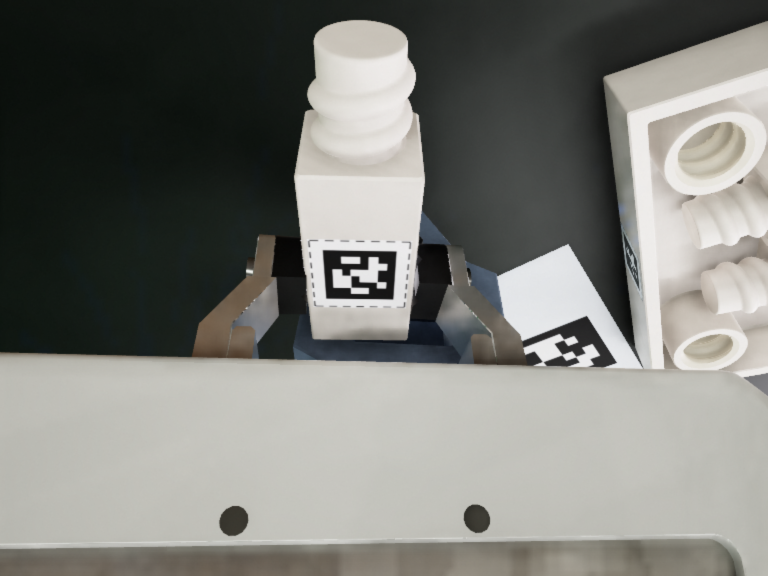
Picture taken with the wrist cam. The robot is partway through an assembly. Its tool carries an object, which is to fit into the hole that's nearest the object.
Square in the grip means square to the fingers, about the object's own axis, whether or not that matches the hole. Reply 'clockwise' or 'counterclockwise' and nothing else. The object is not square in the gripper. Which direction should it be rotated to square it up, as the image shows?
counterclockwise

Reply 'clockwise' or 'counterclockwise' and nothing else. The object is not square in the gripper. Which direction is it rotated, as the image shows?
clockwise

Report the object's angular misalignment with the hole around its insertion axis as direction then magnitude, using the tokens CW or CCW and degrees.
CCW 3

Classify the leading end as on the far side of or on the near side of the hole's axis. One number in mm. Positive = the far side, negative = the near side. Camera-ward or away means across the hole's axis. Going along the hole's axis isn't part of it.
-3

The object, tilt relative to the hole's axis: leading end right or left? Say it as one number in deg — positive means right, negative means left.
0

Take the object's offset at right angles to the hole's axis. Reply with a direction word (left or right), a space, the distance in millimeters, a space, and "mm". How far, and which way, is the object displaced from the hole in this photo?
left 14 mm

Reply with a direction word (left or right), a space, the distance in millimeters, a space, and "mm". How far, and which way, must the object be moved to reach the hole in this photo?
right 14 mm

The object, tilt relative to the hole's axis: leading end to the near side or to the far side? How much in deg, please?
Far side, 5°

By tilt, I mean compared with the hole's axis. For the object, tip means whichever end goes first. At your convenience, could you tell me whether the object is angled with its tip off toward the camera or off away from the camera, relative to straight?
Away

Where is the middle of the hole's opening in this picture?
(402, 306)

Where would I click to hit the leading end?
(360, 304)

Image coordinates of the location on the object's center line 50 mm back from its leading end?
(360, 182)

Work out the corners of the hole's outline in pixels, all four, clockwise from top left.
(357, 271), (450, 275), (455, 346), (349, 341)

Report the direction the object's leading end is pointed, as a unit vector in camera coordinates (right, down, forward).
[-0.03, 0.67, 0.74]

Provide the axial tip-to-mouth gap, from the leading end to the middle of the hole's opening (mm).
3 mm

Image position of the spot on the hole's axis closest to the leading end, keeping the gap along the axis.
(403, 299)
